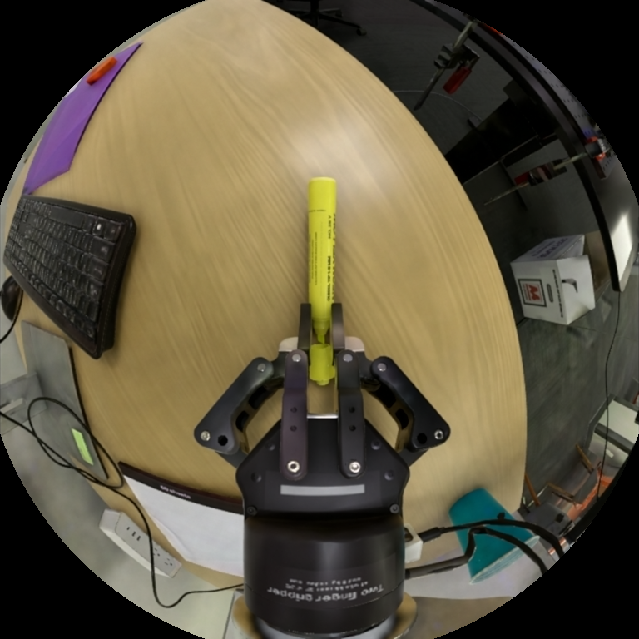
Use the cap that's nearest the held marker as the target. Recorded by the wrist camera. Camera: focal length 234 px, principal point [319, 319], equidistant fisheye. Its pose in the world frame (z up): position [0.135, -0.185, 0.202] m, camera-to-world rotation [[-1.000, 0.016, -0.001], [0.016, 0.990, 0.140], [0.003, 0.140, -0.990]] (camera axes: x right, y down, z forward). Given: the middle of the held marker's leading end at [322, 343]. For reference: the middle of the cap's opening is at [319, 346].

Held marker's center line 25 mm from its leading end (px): [322, 310]
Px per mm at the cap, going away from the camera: 0.4
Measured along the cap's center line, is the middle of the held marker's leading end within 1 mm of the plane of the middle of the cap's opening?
Yes
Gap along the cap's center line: 0.001 m
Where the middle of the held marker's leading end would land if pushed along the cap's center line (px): [322, 344]
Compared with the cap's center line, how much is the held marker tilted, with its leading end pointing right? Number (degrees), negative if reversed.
-5
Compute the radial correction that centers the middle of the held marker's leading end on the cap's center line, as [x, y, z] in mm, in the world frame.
[2.1, 0.1, 5.2]
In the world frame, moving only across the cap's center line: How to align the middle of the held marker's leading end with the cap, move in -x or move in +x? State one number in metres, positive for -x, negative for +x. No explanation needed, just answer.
-0.002
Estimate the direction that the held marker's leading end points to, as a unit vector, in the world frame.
[0.02, 0.98, -0.20]
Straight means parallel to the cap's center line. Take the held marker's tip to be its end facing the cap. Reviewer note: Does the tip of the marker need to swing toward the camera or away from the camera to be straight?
The tip needs to swing 12° toward the camera.
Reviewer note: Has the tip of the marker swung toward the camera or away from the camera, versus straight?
The tip has swung 12° away from the camera.
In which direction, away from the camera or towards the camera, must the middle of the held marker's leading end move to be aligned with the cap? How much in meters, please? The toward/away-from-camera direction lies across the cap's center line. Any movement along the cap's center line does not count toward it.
Unclear from this view: somewhere between 0.015 m towards and 0.002 m towards. A closer look or another angle would help.
